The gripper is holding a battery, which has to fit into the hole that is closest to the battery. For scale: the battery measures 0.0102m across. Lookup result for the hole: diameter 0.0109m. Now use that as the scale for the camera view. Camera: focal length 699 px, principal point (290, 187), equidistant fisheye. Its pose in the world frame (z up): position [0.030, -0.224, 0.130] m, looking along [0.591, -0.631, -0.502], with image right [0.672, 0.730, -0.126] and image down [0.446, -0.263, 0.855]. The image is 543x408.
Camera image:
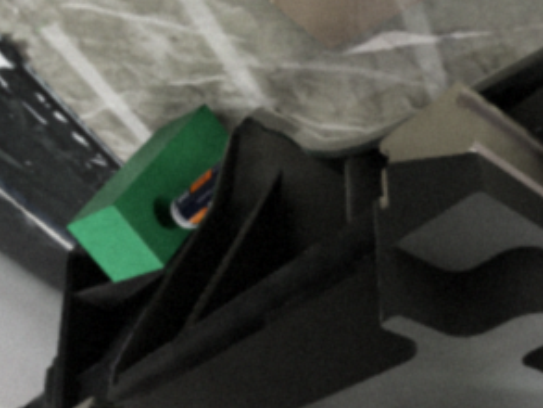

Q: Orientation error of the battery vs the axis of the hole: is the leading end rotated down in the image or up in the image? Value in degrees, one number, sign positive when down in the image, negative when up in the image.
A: 12
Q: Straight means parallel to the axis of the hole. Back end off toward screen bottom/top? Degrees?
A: Toward screen top, 12°
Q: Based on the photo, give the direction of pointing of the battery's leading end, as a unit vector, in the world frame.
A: [0.17, -0.98, 0.12]
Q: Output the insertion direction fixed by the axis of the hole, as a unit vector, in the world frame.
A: [0.00, -1.00, 0.00]
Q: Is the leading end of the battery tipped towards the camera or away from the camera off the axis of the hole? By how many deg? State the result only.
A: 3° away
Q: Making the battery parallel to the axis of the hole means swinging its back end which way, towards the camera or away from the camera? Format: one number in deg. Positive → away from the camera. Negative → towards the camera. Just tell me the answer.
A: 3
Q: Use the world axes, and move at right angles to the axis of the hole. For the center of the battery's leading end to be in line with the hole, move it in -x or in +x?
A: -x
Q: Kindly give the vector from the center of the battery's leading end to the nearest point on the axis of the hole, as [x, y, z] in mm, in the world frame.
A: [-4.0, 0.0, 0.7]
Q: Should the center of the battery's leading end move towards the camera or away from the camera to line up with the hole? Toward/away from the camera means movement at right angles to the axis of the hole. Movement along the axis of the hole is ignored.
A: Towards
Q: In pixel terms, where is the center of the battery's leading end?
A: (185, 212)
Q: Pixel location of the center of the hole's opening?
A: (168, 211)
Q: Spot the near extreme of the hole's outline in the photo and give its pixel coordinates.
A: (154, 216)
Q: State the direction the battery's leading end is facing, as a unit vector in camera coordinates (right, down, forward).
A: [-0.61, 0.43, 0.66]
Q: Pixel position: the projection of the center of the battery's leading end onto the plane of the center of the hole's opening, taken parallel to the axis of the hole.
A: (179, 215)
